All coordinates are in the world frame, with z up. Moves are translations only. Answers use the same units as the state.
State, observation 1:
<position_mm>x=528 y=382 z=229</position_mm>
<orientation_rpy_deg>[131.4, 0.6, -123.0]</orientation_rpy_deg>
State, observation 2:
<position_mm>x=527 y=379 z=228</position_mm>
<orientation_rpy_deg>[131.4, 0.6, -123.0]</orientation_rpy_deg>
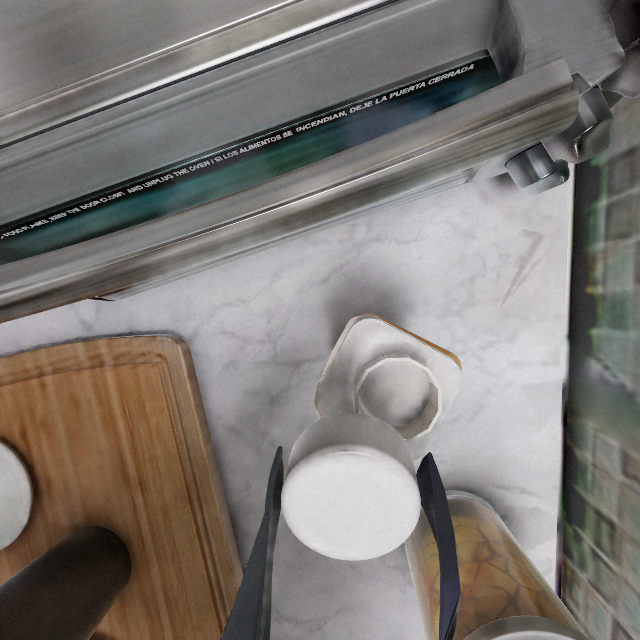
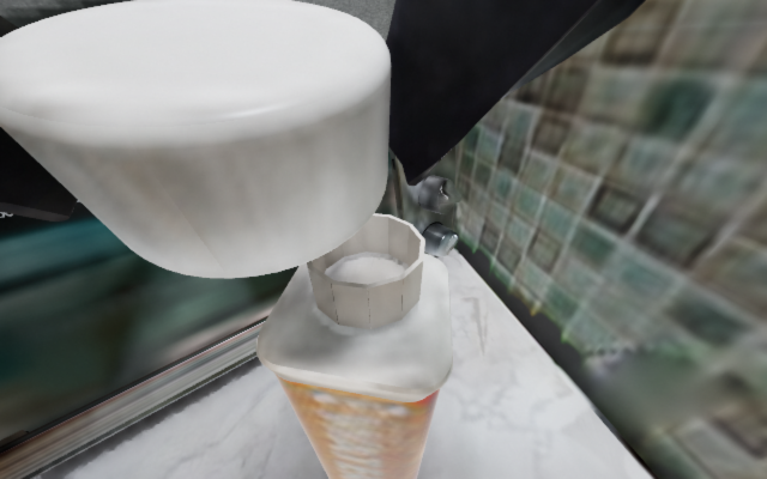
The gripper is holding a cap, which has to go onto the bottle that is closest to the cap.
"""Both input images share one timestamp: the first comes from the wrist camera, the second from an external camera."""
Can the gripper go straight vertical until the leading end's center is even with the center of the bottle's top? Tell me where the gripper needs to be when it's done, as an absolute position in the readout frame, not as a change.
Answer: x=527 y=379 z=197
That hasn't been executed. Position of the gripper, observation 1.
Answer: x=528 y=382 z=229
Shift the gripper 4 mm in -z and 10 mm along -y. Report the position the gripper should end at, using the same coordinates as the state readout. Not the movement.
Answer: x=527 y=369 z=224
